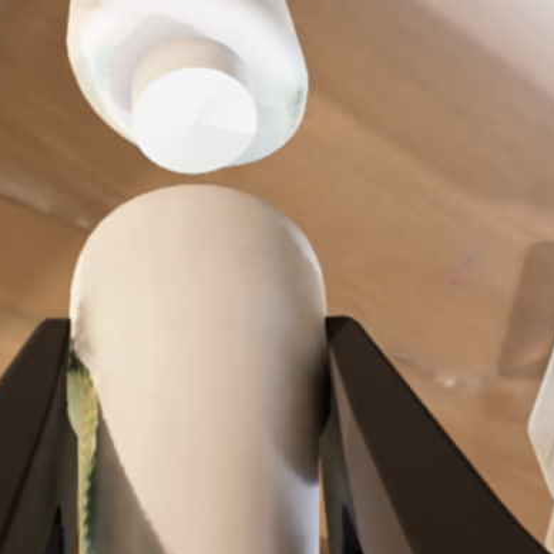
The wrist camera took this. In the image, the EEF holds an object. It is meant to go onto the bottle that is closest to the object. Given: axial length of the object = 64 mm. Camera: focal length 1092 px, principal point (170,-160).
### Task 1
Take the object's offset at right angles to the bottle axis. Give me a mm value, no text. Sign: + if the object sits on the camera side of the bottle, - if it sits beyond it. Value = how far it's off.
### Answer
2.9
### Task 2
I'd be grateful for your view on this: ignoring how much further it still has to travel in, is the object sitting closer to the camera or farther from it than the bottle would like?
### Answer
closer
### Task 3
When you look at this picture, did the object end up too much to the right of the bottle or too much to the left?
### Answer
left
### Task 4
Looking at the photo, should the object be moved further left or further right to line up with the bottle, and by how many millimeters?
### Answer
Further right, 1.4 mm
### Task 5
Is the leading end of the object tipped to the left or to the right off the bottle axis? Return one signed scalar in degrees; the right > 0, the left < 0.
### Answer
4
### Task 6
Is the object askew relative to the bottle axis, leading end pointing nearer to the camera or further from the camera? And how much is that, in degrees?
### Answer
0°
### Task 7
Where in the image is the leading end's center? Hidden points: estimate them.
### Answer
(198,283)
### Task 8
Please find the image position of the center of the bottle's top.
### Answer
(194,121)
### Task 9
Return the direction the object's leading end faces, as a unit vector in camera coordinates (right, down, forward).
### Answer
[0.03, -0.33, 0.94]
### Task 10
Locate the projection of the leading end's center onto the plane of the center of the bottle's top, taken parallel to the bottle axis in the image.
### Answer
(182,103)
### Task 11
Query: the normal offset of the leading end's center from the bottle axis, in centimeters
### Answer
0.32
